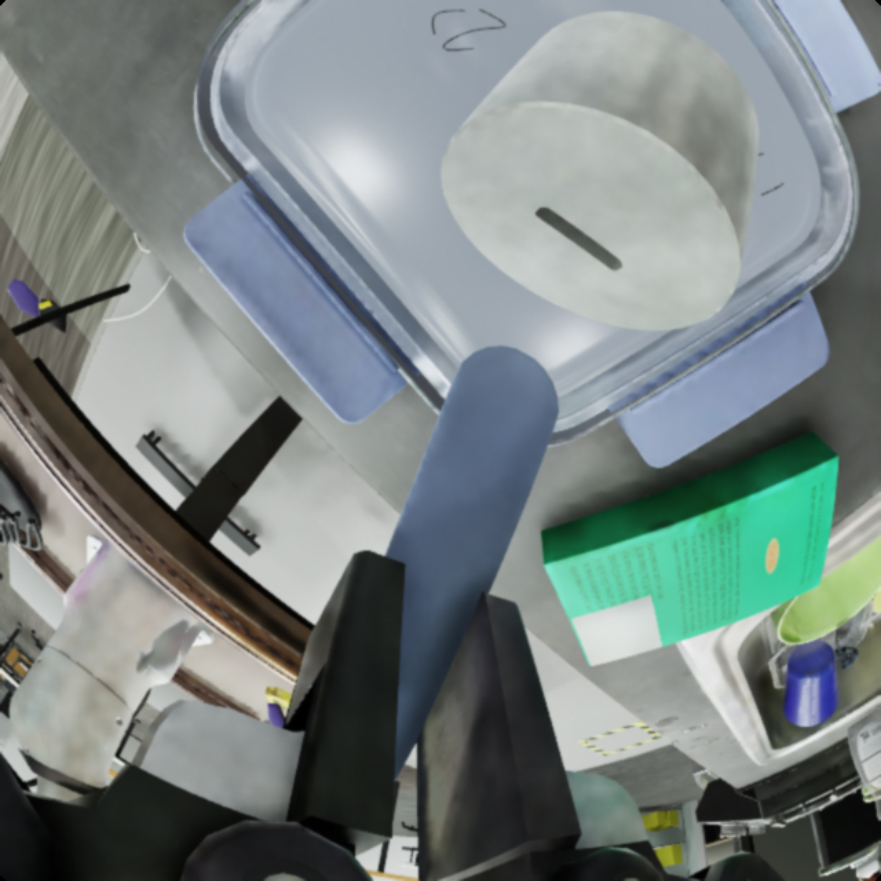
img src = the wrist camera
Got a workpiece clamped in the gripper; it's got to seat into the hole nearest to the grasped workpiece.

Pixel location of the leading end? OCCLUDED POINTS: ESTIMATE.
(522, 354)
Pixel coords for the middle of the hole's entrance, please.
(580, 239)
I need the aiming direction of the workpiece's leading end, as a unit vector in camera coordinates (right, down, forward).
[0.37, -0.90, 0.23]
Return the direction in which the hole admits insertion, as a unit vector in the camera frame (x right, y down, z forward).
[0.47, -0.88, 0.08]
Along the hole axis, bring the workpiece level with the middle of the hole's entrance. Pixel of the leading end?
(577, 245)
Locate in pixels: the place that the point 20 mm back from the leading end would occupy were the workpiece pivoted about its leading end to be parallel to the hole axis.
(465, 465)
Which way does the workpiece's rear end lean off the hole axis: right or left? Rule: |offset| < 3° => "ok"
right
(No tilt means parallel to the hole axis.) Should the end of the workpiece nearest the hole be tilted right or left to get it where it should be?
right
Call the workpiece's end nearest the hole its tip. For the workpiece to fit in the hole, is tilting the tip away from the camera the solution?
No
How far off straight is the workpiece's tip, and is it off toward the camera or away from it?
9°, away from the camera
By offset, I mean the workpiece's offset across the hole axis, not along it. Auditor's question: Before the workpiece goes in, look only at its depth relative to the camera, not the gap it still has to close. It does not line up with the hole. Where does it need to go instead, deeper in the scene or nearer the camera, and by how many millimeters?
Nearer the camera, 2.1 mm
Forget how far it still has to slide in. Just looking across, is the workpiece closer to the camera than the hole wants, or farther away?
farther away
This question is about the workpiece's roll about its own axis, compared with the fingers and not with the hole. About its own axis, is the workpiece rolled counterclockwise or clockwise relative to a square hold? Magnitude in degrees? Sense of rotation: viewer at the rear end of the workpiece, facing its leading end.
1° counterclockwise
